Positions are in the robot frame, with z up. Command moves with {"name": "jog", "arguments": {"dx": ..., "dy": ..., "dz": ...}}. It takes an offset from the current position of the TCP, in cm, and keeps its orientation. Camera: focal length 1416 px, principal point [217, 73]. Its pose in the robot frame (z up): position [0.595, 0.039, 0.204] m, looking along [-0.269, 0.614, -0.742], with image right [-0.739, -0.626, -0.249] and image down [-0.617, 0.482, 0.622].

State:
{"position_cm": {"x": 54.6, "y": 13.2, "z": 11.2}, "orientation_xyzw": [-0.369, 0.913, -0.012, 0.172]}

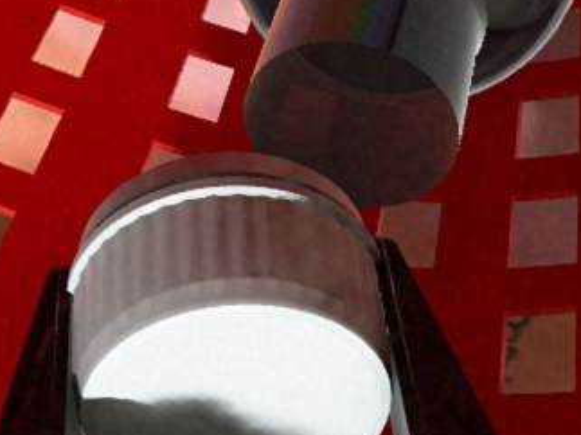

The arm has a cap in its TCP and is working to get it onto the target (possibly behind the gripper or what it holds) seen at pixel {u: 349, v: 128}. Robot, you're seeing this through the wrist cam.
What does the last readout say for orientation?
[-0.369, 0.913, -0.012, 0.172]

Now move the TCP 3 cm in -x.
{"name": "jog", "arguments": {"dx": -3.0, "dy": 0.0, "dz": 0.0}}
